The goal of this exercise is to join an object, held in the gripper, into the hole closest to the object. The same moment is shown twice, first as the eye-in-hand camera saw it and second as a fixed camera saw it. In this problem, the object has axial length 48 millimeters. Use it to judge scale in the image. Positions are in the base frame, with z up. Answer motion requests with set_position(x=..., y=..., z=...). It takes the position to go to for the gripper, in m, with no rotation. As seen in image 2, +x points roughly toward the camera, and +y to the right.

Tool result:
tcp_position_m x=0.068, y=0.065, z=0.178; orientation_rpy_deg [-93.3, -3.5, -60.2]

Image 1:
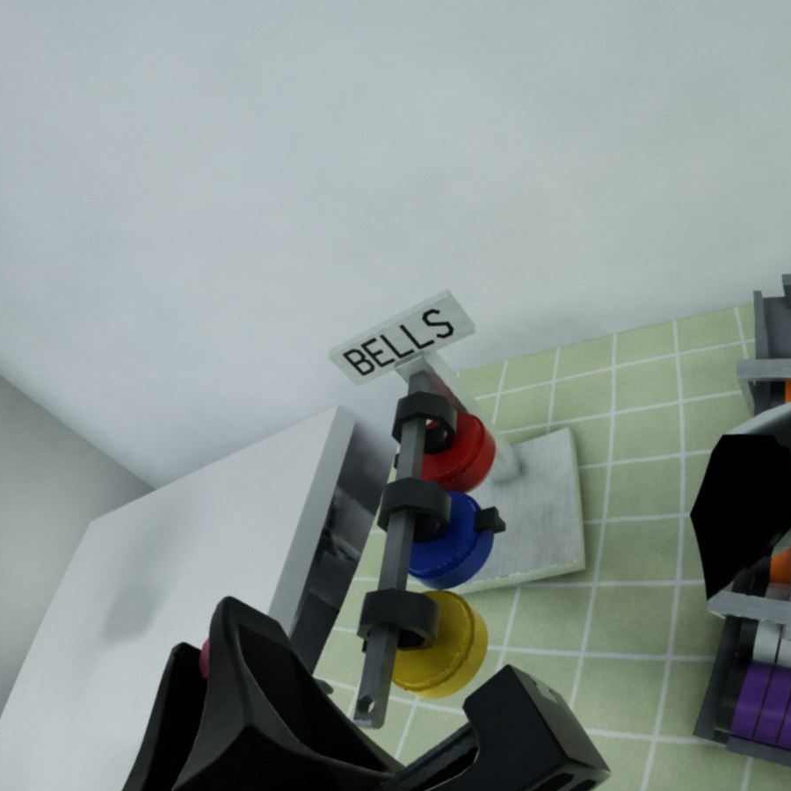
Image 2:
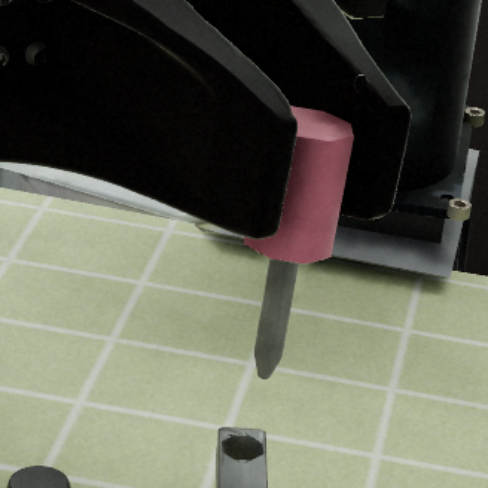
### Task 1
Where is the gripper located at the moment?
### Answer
x=0.068, y=0.065, z=0.178
